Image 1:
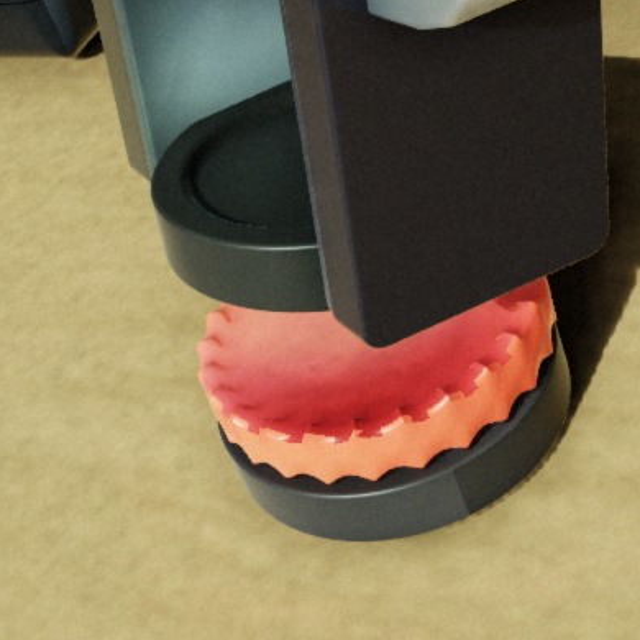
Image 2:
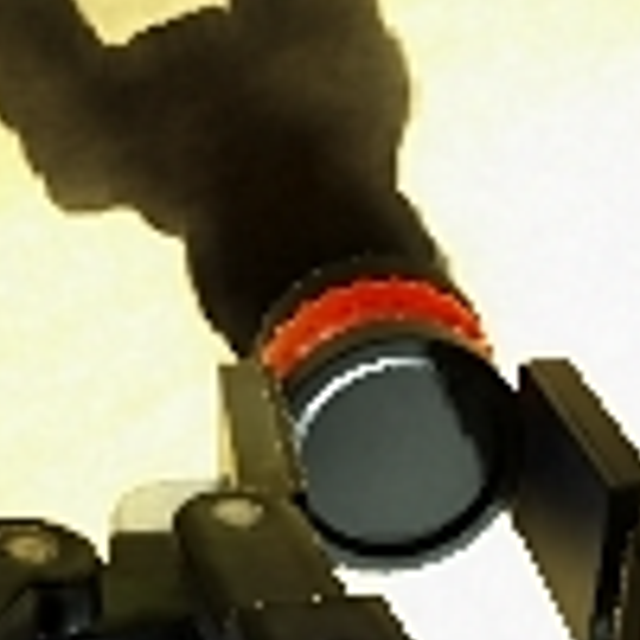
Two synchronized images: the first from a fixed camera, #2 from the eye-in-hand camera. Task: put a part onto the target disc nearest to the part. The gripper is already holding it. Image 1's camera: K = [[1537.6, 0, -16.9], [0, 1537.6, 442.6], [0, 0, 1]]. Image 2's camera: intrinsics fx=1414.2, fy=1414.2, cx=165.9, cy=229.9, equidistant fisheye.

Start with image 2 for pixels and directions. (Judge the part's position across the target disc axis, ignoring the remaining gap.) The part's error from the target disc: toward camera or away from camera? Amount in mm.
Toward camera, 2.4 mm.
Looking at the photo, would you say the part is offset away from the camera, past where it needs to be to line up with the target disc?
No
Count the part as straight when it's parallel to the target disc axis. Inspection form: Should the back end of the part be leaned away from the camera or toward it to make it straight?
The back end should be leaned 11° away from the camera.
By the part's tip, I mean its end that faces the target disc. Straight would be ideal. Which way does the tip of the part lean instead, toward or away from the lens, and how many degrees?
Away from the lens, 11°
